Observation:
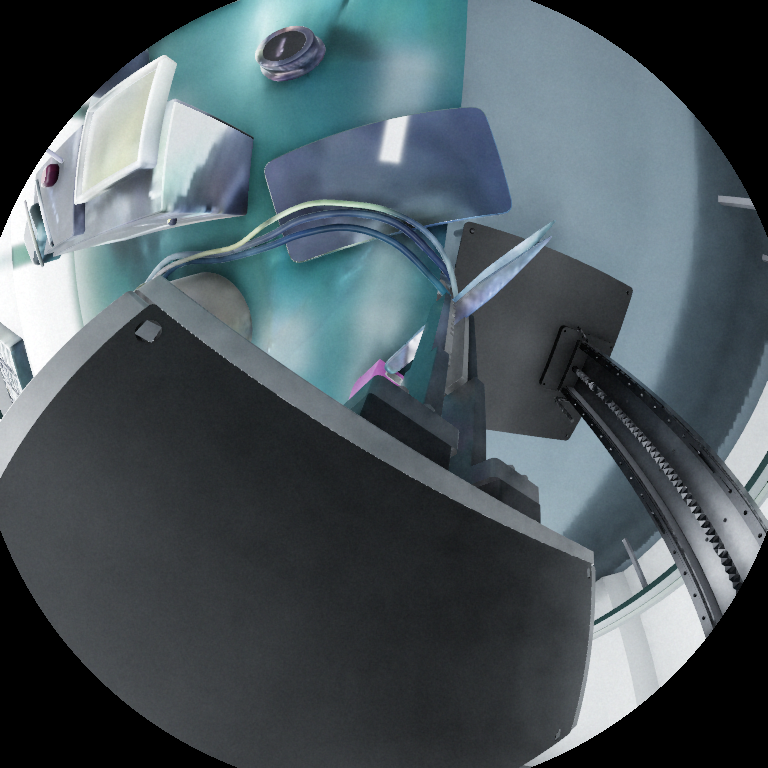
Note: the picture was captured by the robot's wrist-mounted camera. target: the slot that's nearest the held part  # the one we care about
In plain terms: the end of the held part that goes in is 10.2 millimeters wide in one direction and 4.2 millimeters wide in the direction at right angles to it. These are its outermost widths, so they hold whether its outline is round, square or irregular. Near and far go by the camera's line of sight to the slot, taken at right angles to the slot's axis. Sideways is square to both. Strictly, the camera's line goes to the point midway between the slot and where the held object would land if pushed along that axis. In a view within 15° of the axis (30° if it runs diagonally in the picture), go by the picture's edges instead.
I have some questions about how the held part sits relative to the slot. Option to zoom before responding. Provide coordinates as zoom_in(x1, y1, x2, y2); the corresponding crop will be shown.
zoom_in(330, 320, 430, 420)
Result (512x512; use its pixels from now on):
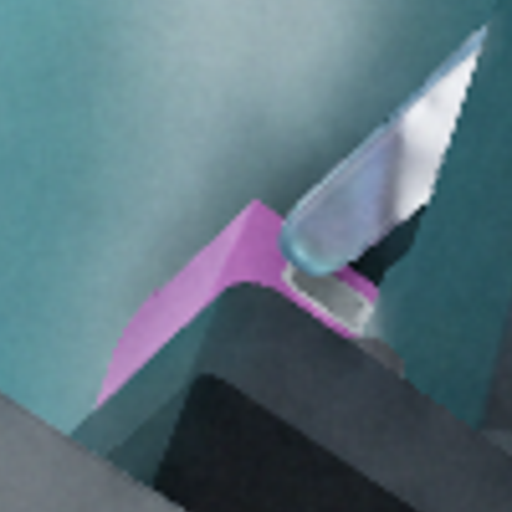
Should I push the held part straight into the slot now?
No. Tilt the held part's back end 2° closer to the camera, pivoting on its leading end. Move the held part 6 mm down in the image and 2 mm farther from the camera. Then slide it straight in.
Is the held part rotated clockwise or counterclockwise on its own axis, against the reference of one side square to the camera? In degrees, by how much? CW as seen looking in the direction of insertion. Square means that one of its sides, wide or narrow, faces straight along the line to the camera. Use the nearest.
18° counterclockwise
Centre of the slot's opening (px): (328, 292)
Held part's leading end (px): (296, 258)
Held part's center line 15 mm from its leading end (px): (364, 199)
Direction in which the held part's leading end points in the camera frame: [-0.54, 0.45, 0.71]
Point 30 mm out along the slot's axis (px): (468, 177)
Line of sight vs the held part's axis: 47°
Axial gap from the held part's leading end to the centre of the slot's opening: 2 mm
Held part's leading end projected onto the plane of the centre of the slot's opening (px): (288, 265)
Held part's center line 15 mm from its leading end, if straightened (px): (362, 201)
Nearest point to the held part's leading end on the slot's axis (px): (336, 286)
